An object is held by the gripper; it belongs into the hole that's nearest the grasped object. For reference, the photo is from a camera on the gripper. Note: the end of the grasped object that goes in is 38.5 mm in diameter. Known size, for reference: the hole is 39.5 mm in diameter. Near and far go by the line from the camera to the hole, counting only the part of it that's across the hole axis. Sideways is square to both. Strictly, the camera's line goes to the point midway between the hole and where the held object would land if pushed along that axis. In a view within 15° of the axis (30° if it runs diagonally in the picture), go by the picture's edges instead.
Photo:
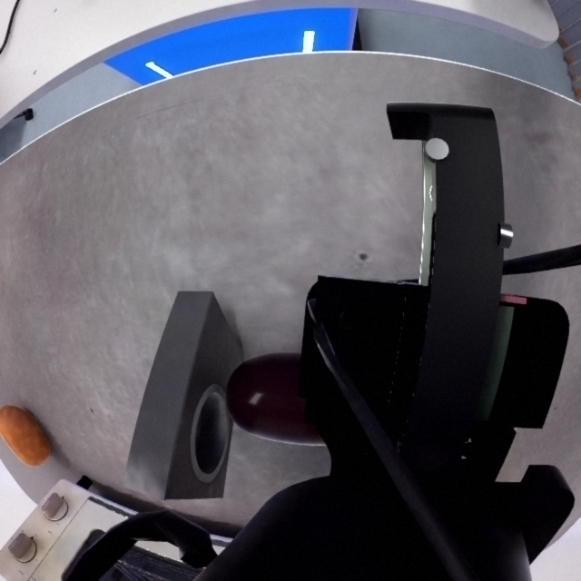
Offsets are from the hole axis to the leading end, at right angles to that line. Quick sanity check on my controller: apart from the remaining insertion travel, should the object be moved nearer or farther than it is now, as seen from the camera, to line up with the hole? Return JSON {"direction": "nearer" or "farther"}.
{"direction": "nearer"}

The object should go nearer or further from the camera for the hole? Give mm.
Nearer, 4.0 mm.

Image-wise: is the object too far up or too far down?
Too far up

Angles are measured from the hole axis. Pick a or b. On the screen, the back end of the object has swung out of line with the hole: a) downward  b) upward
a

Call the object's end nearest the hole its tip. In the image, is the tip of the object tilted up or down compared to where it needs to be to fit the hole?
up
